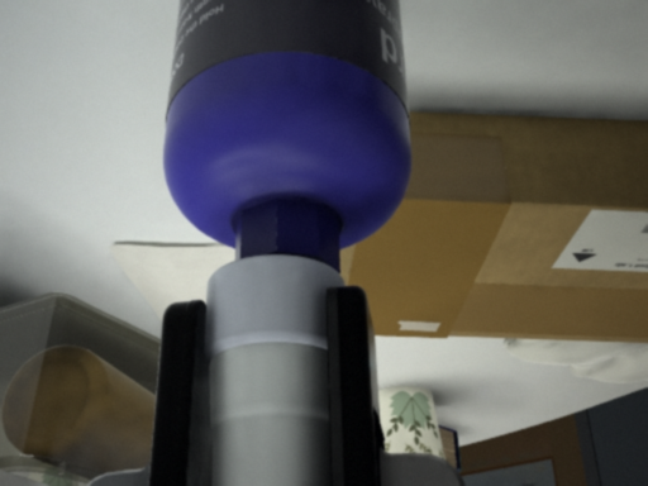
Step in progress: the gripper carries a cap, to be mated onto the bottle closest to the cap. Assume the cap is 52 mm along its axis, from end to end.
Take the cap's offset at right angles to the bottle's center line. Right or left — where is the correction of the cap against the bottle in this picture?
Right
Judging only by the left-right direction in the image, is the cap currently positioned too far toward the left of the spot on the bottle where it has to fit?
Yes
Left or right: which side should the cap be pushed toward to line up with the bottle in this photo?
right
